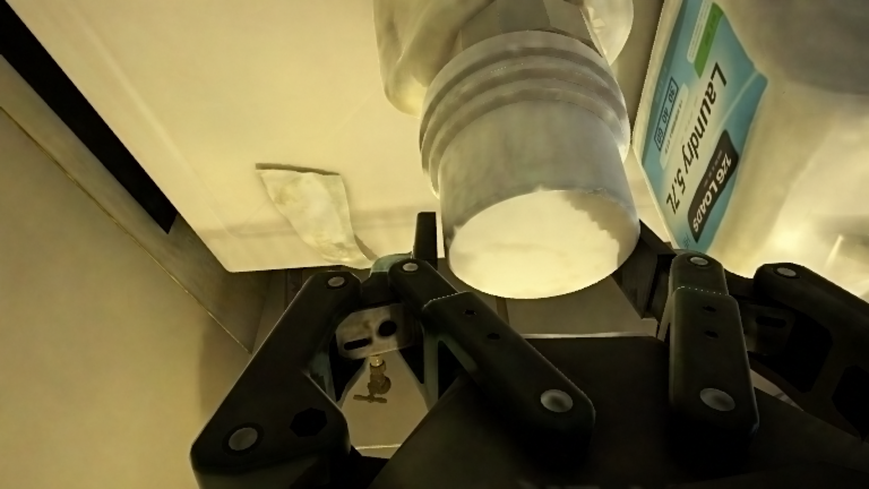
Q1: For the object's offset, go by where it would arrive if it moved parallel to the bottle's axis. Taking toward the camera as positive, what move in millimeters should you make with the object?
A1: -3.5 mm
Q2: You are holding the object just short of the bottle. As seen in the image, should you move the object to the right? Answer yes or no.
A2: Yes
